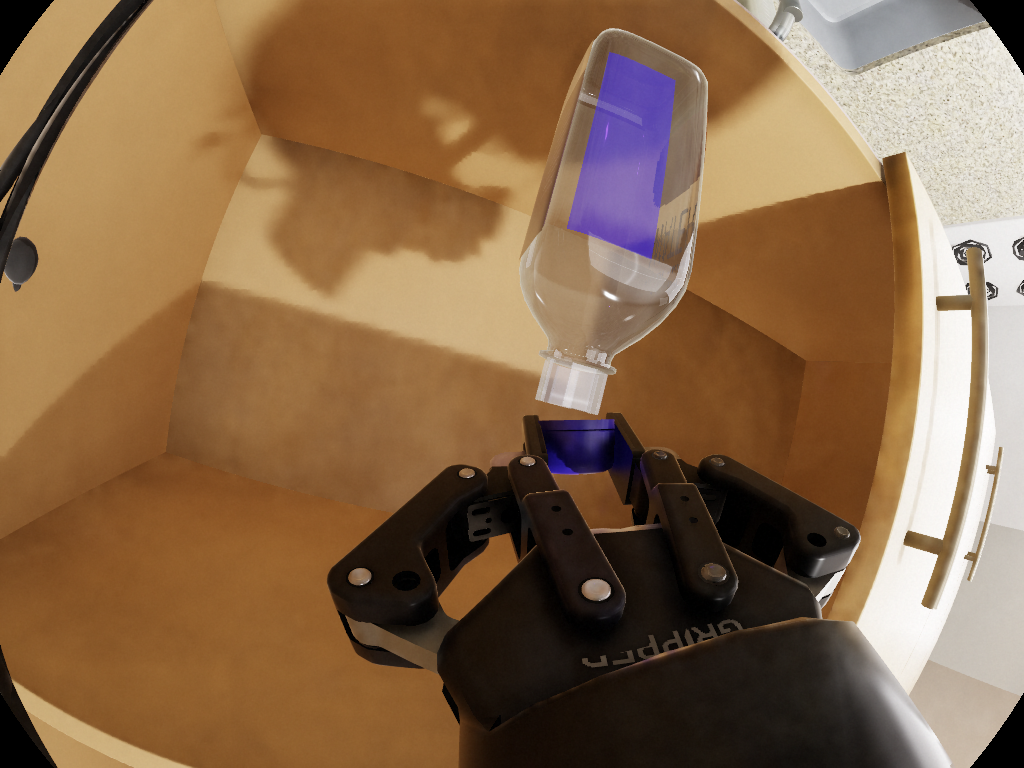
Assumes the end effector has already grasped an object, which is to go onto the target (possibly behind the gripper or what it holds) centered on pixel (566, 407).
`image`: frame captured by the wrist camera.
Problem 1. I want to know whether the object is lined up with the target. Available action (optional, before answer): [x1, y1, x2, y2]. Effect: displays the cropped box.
[520, 370, 650, 500]
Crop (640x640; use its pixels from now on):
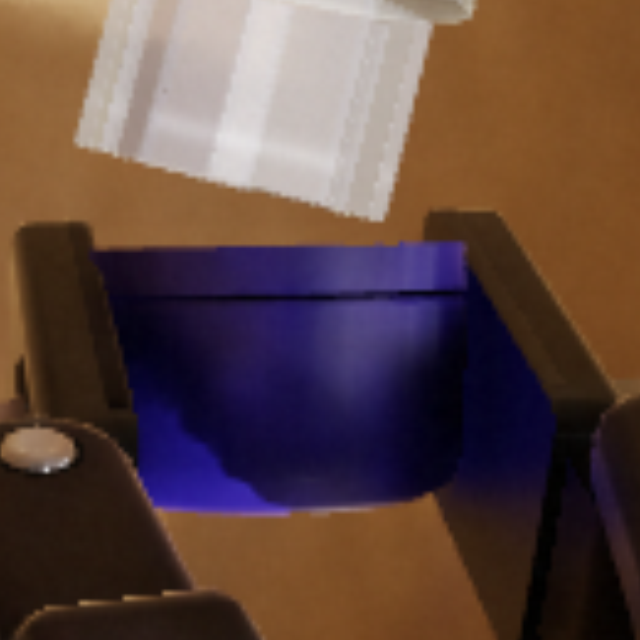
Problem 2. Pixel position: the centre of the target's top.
(227, 182)
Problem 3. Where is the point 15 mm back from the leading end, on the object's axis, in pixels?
(274, 433)
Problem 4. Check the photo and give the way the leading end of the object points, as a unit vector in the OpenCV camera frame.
[-0.01, -1.00, 0.09]
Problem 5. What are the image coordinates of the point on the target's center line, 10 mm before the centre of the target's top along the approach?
(195, 303)
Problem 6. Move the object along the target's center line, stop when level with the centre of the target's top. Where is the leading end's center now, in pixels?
(285, 197)
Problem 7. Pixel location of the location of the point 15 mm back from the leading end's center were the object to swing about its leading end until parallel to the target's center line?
(225, 427)
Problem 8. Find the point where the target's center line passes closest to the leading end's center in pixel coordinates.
(214, 231)
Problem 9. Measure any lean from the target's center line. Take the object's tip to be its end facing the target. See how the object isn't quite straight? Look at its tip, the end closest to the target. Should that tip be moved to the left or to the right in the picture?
Right
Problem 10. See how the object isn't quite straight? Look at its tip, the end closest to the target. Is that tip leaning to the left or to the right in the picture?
Left
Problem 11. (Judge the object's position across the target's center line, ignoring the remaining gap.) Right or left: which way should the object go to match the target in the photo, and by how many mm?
Left, 4.9 mm
